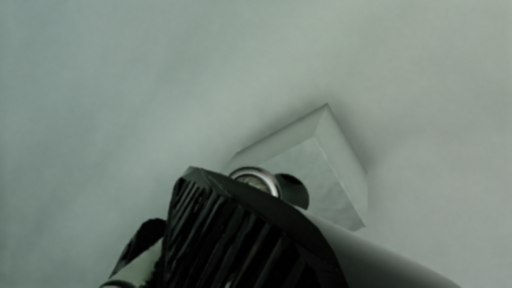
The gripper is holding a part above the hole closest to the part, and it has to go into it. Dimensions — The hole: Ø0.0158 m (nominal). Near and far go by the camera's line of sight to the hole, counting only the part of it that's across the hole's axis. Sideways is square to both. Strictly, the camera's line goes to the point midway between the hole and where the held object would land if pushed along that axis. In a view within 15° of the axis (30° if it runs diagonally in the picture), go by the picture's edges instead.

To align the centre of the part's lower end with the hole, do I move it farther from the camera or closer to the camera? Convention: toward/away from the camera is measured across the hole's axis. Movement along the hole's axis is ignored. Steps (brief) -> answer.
Leading end at [253, 194], hole at [282, 198]
Gap along the axis ≈ 20.7 mm
Pushed straight in, it lands at [270, 165]
Its miss has a component of 23.0 px closer to the camera
Scale that way ≈ 3.08 px/mm
Offset = 23.0 / 3.08 = 7.5 mm
Answer: farther
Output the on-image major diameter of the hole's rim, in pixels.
53 px
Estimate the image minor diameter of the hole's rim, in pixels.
47 px
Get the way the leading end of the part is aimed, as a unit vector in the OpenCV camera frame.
[0.32, -0.20, 0.93]
